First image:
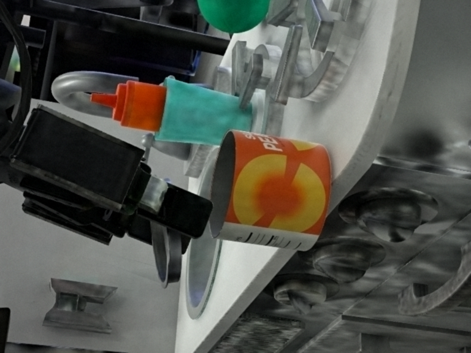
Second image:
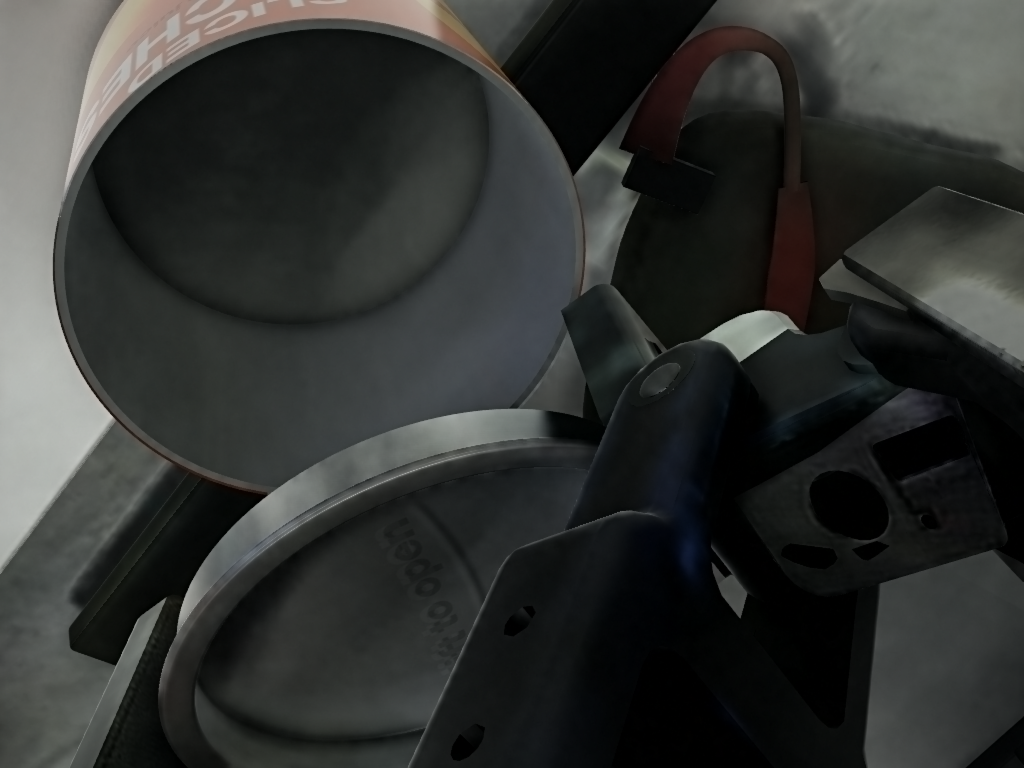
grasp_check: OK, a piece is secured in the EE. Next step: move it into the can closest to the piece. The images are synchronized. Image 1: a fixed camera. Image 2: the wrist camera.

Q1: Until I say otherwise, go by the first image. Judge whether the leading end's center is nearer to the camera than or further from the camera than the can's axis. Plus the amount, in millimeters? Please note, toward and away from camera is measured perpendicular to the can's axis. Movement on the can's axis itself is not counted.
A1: 6.0 mm further
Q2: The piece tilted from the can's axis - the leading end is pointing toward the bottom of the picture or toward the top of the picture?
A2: up
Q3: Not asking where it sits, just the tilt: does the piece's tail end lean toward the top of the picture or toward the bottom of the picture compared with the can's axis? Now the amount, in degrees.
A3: 14° down
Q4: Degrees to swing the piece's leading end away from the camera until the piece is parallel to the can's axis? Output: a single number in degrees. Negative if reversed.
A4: -1
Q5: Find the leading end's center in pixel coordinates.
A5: [172, 229]
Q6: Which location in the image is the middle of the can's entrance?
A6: [222, 183]
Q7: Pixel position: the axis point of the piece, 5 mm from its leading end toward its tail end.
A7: [163, 230]
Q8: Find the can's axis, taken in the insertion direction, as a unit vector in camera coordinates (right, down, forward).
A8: [0.97, 0.16, 0.20]
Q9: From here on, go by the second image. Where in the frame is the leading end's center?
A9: [435, 593]
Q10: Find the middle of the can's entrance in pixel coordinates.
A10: [334, 283]
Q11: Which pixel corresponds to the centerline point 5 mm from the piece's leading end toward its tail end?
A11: [447, 626]
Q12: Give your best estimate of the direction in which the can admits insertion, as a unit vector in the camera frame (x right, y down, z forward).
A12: [-0.24, -0.51, 0.82]
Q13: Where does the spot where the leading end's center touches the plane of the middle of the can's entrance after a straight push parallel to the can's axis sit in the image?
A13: [402, 477]
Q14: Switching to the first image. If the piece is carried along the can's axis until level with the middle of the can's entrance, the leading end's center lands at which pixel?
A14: [212, 235]
